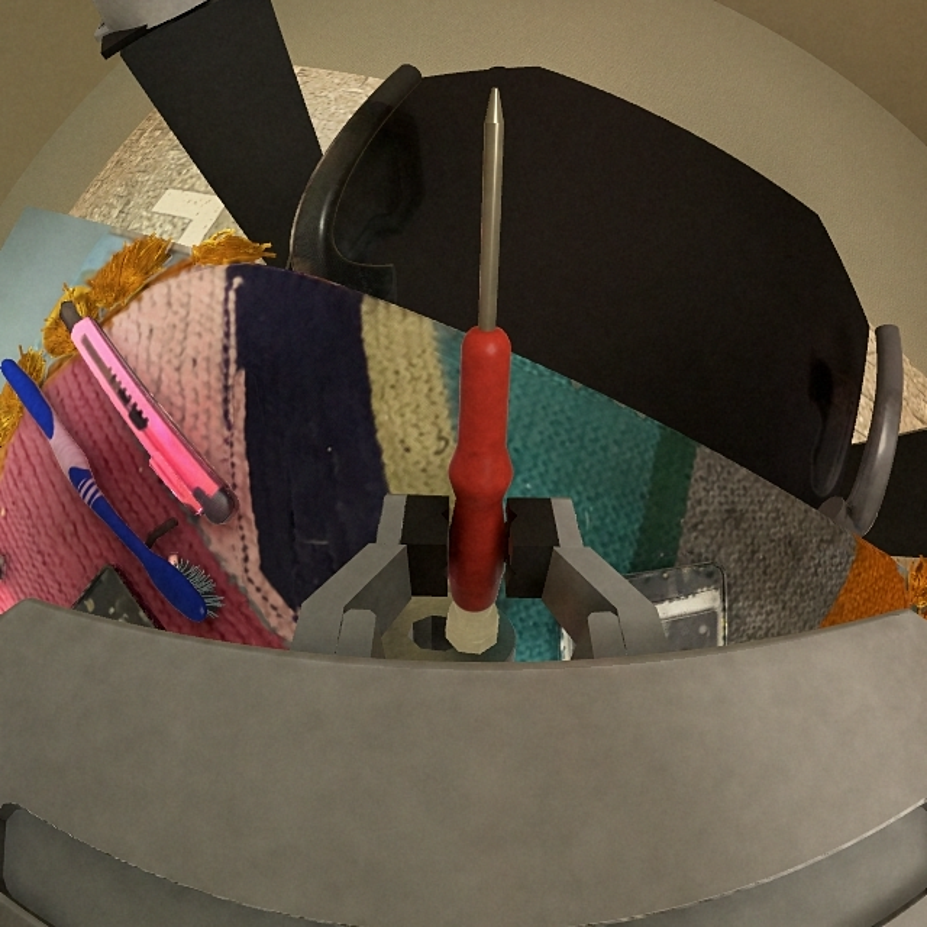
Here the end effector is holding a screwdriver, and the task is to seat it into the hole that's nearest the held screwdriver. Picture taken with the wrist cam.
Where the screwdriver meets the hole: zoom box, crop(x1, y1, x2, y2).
crop(310, 450, 590, 730)
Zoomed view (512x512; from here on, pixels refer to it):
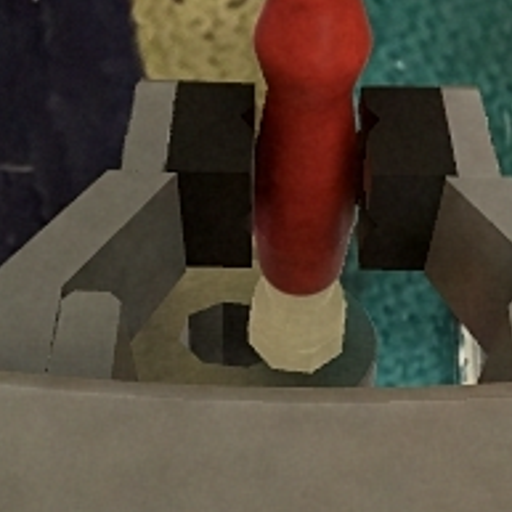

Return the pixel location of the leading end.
[296, 334]

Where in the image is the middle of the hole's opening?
[234, 333]

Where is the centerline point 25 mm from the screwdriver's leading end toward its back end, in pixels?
[302, 237]

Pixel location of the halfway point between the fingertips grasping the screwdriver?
[306, 113]

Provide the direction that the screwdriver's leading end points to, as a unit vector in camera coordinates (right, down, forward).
[-0.02, 0.81, 0.59]

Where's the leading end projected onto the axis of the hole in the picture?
[234, 310]

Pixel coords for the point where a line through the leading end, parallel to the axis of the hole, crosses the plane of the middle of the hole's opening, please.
[295, 357]

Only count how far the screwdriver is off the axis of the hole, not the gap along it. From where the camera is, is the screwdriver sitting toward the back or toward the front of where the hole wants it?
front

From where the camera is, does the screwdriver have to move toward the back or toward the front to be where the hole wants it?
back

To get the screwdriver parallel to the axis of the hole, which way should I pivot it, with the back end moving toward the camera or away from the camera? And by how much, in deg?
19 degrees away

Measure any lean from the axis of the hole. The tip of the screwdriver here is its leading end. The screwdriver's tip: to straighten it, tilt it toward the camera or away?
Toward, by 19°.

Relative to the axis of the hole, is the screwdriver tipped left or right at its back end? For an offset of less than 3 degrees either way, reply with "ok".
ok

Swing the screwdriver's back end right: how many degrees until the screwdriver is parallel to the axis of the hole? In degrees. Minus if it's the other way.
0
